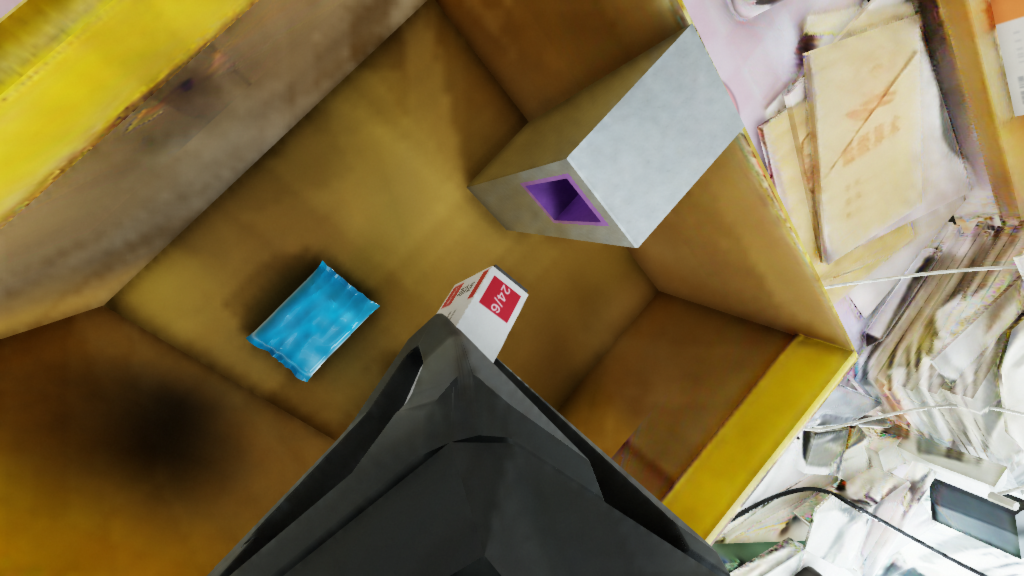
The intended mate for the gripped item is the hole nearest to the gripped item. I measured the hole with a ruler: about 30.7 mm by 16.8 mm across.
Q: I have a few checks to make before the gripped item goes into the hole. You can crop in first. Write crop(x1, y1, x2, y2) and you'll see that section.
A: crop(410, 130, 660, 380)
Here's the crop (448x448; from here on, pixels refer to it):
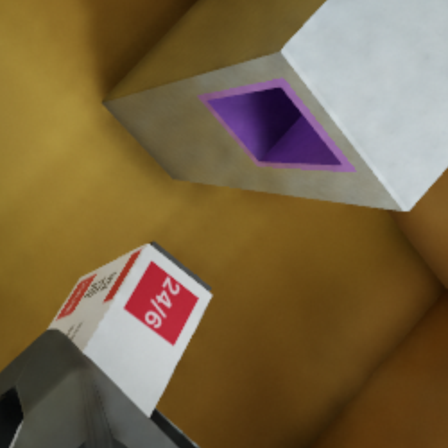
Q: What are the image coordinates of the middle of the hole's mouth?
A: [268, 129]
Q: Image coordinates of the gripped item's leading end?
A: [144, 281]
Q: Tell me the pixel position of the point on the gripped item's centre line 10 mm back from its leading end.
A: [118, 325]
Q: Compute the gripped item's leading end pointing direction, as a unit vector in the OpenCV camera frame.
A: [0.43, -0.78, 0.45]
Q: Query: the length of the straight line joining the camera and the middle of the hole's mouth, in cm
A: 12.0 cm
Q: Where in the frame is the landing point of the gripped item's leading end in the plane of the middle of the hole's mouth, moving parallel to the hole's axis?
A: [267, 146]
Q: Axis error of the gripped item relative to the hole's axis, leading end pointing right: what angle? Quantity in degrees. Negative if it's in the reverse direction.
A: -11
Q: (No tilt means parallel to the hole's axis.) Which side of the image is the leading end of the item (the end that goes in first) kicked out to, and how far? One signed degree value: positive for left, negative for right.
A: 11°
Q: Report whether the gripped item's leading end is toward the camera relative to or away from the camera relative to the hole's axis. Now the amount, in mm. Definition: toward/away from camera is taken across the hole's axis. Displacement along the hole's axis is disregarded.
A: 6.5 mm away
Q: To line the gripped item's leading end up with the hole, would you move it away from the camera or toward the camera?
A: Toward
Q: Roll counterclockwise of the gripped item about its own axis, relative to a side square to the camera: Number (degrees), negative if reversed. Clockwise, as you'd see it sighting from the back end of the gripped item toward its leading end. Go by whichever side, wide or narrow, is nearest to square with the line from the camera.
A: -18
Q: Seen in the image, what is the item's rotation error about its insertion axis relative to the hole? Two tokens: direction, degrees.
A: anticlockwise 5
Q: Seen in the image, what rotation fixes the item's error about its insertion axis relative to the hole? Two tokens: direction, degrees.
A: clockwise 5
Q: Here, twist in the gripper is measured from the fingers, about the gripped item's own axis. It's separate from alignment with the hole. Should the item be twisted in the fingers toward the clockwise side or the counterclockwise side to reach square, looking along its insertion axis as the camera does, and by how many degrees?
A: the clockwise side, 8 degrees
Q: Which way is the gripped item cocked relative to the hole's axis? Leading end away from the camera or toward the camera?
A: Away
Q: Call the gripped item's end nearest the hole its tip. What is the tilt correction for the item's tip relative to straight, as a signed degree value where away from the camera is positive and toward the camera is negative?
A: -23°
